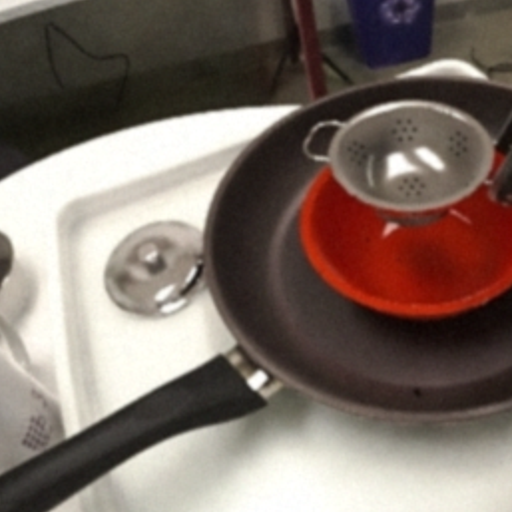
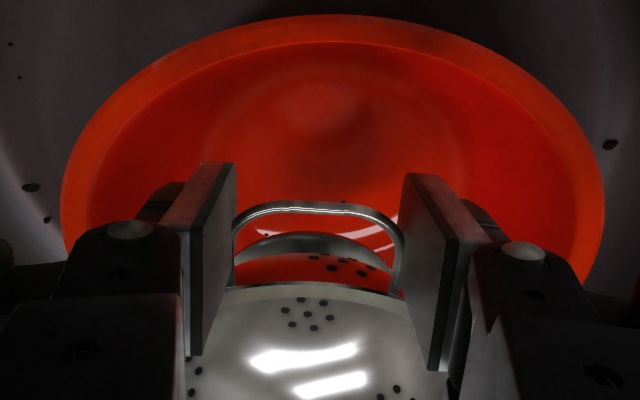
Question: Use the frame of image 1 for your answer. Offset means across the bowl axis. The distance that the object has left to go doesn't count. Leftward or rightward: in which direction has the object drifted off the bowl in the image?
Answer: Leftward
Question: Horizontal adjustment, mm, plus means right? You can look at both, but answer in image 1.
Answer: 7.0 mm
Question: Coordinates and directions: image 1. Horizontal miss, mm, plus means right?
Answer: -7.0 mm
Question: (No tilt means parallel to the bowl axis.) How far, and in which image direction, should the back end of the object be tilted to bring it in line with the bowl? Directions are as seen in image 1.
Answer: 2° to the left
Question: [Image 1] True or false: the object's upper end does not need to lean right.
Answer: true
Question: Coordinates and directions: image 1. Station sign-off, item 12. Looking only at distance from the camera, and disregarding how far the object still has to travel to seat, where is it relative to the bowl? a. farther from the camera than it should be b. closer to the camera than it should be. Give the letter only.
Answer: a
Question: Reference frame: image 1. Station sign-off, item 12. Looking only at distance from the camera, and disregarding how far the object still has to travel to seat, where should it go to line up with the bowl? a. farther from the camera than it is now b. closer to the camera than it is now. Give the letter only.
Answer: b
